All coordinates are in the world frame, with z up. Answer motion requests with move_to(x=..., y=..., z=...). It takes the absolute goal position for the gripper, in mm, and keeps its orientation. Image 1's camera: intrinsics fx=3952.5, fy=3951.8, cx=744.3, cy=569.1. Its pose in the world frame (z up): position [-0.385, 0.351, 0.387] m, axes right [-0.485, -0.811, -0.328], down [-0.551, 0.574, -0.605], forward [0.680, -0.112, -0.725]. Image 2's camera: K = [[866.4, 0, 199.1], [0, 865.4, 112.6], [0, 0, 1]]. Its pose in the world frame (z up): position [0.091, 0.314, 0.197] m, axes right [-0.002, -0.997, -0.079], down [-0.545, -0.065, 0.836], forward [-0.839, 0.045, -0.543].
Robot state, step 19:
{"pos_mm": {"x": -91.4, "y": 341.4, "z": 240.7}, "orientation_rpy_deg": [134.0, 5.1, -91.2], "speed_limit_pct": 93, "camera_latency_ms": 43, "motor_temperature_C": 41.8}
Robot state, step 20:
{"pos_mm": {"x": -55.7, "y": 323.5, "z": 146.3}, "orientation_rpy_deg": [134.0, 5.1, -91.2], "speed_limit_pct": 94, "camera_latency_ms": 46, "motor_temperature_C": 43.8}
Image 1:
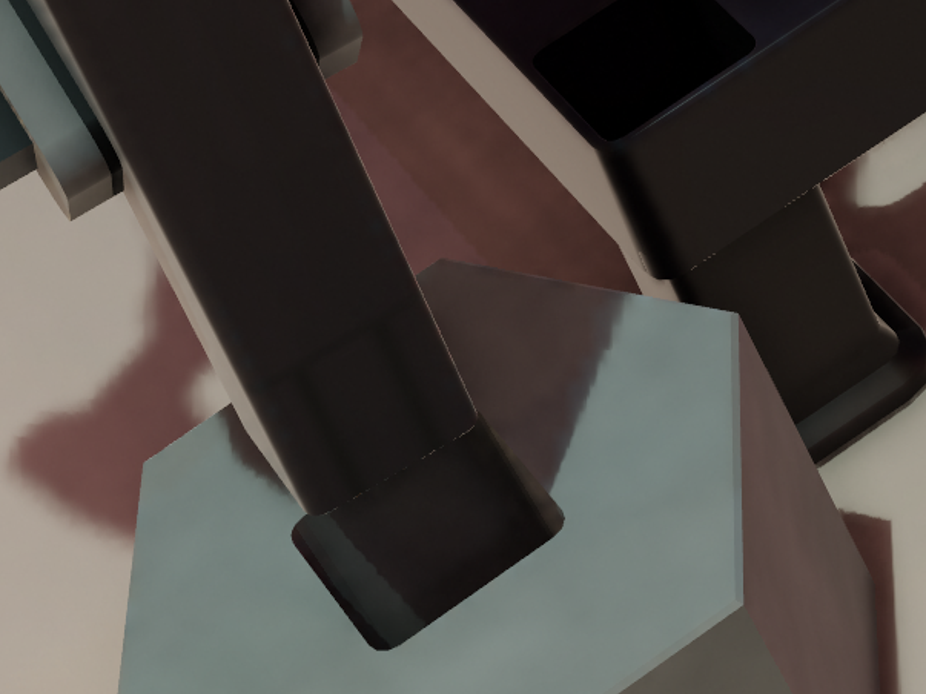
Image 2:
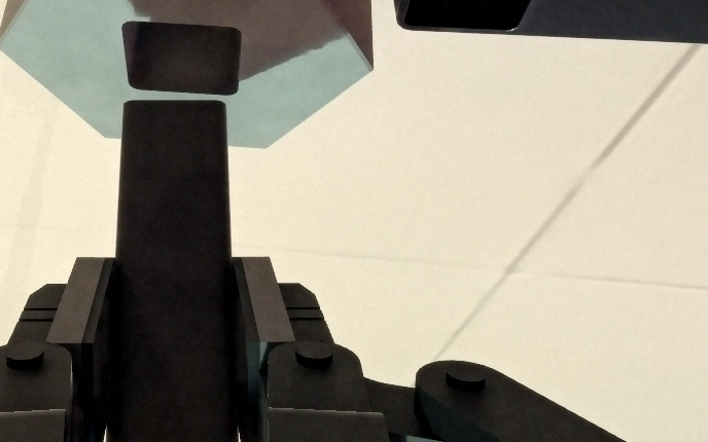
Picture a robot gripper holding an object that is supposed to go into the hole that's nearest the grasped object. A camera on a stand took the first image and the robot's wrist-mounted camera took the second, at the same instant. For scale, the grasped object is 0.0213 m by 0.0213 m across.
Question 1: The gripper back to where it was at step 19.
move_to(x=-91.4, y=341.4, z=240.7)
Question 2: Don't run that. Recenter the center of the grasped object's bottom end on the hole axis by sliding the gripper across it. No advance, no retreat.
move_to(x=-55.6, y=323.5, z=146.3)
